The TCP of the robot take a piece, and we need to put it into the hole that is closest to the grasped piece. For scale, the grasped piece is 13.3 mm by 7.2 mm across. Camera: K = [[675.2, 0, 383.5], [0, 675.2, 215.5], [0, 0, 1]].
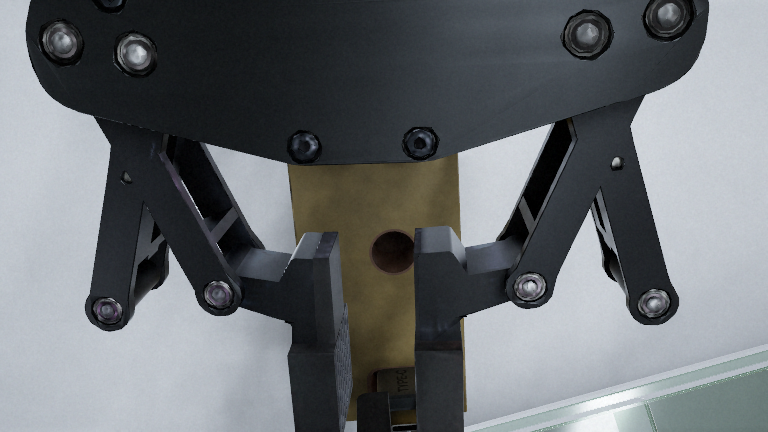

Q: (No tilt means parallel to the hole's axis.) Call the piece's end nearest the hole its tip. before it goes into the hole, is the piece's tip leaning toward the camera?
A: no
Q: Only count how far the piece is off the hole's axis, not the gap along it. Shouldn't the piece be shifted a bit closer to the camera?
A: No
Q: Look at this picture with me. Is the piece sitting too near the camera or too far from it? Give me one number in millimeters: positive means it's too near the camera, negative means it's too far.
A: +3.2 mm
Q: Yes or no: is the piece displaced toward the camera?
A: Yes
